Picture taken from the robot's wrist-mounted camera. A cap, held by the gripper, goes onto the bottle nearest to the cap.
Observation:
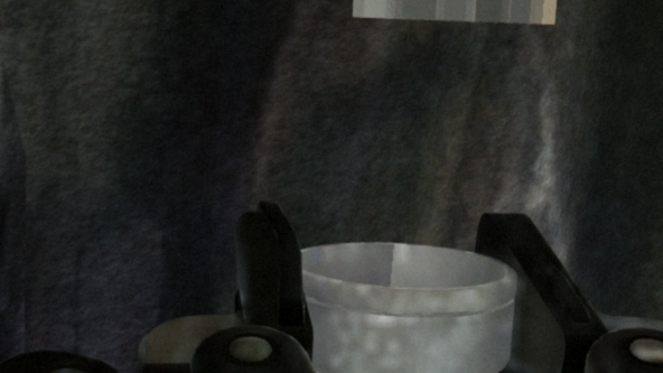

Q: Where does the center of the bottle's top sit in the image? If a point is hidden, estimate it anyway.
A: [454, 21]
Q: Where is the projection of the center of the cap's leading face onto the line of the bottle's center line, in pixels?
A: [437, 272]
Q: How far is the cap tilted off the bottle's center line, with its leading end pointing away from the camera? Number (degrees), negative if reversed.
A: -1
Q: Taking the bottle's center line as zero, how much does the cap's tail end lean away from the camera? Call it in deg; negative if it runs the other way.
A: 1
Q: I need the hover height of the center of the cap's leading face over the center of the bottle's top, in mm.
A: 30
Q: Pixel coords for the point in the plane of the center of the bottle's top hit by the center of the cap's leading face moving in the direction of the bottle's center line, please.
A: [414, 19]
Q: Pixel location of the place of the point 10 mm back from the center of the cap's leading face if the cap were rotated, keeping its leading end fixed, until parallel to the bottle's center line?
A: [395, 341]
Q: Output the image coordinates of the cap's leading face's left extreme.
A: [285, 257]
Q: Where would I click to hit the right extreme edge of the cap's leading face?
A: [517, 271]
